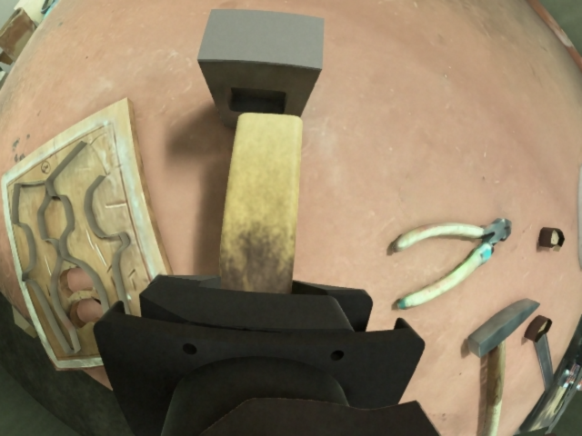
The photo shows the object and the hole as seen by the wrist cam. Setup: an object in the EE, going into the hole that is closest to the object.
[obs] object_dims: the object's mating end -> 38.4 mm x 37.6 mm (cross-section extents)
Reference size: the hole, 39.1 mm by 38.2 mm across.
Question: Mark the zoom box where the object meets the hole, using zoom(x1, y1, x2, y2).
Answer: zoom(170, 50, 430, 310)
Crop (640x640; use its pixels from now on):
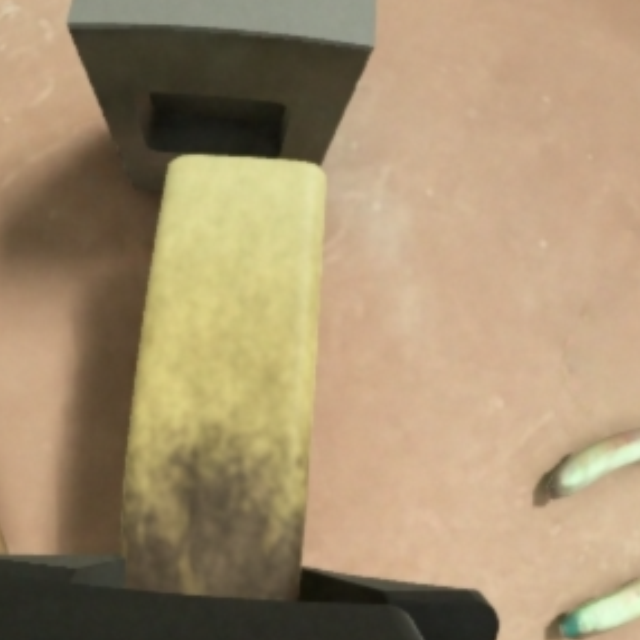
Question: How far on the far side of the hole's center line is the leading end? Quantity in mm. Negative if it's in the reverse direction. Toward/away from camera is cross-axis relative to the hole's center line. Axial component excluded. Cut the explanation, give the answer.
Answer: -2.2
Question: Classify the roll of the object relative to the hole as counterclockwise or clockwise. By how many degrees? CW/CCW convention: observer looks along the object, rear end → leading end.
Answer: counterclockwise, 7°
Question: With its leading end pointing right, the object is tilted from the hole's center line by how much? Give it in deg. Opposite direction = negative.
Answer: 1
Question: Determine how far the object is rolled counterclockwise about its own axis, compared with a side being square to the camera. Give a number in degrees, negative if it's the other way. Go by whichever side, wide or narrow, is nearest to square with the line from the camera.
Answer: 7
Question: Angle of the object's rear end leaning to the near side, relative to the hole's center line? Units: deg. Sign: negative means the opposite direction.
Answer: 1
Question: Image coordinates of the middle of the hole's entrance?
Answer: (212, 128)
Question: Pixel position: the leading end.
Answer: (251, 182)
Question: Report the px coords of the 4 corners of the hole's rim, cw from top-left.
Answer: (130, 91), (293, 103), (278, 161), (147, 151)
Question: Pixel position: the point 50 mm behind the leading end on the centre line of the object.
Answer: (231, 379)
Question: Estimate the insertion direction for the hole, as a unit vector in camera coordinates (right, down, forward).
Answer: [0.08, -1.00, -0.02]
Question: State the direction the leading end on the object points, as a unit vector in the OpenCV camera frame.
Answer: [0.09, -1.00, 0.00]
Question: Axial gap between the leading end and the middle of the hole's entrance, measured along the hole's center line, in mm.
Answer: 14.8 mm
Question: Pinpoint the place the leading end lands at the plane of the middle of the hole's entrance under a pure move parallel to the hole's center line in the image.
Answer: (257, 129)
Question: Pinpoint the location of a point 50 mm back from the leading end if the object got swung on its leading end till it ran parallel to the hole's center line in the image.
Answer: (234, 379)
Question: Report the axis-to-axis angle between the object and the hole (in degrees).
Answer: 1°
